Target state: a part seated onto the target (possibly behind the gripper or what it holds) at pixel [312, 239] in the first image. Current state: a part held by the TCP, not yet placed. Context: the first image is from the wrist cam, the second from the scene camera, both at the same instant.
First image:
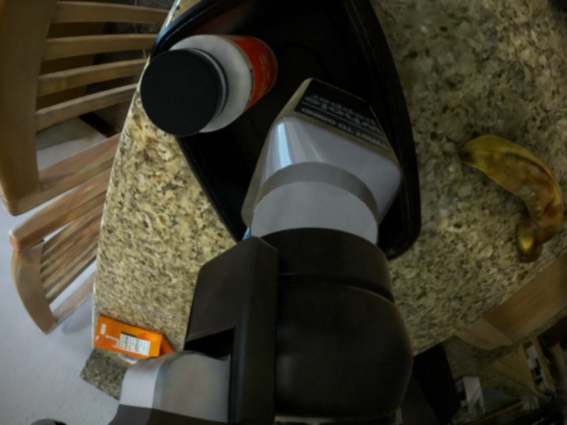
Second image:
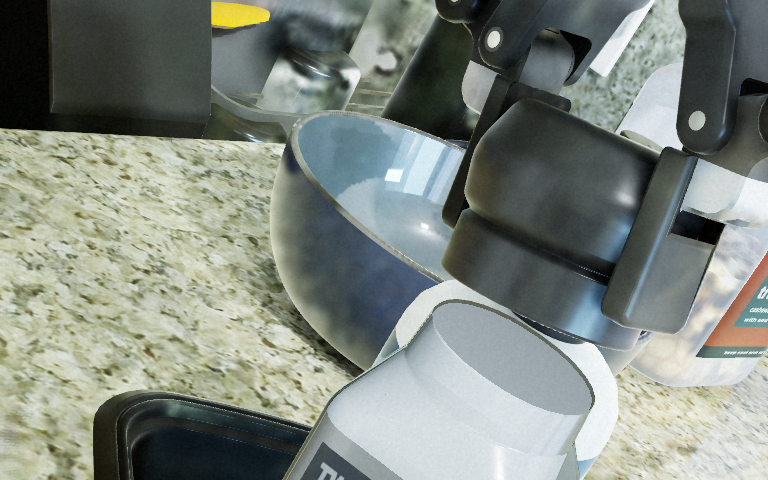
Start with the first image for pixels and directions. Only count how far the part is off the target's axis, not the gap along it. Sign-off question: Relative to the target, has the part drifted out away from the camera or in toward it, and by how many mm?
Out away from the camera, 6.0 mm
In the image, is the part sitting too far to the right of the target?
Yes
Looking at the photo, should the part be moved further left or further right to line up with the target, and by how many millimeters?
Further left, 0.9 mm
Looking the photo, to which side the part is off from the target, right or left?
Right
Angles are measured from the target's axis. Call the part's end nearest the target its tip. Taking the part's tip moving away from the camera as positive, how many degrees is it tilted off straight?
-12.6°
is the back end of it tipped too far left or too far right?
right
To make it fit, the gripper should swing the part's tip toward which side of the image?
Right
